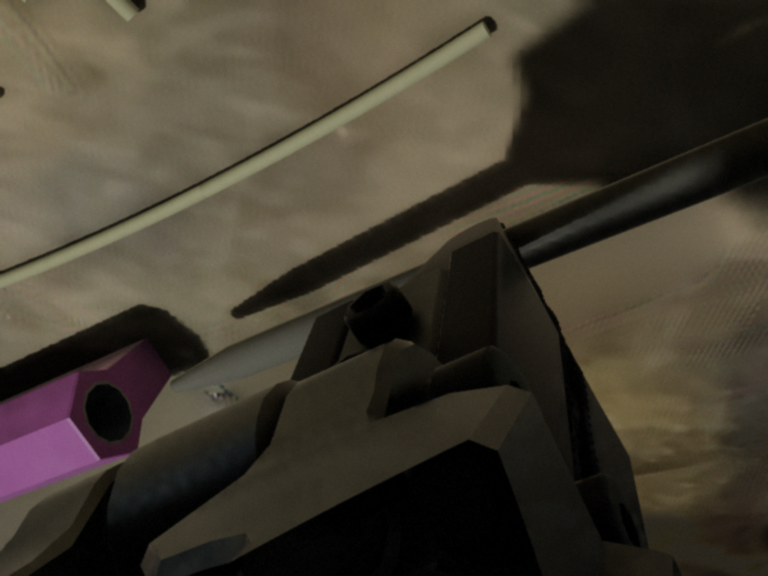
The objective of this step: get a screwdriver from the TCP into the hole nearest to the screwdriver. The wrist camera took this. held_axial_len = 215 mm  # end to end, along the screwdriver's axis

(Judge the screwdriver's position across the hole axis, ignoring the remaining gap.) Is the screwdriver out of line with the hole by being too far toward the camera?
No
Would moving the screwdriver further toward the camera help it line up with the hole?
Yes
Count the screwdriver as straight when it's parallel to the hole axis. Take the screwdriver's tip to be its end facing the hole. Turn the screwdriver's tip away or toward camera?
toward
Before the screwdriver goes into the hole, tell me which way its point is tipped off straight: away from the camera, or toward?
Away
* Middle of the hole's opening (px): [109, 412]
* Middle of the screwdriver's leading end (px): [175, 386]
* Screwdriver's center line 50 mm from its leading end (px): [417, 289]
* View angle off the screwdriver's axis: 44°
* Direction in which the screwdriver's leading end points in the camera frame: [-0.80, 0.33, 0.49]
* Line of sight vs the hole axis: 47°
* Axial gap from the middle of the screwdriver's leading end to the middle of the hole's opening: 12.7 mm
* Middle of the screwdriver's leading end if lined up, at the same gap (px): [164, 390]
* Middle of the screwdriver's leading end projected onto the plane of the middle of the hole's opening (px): [120, 408]
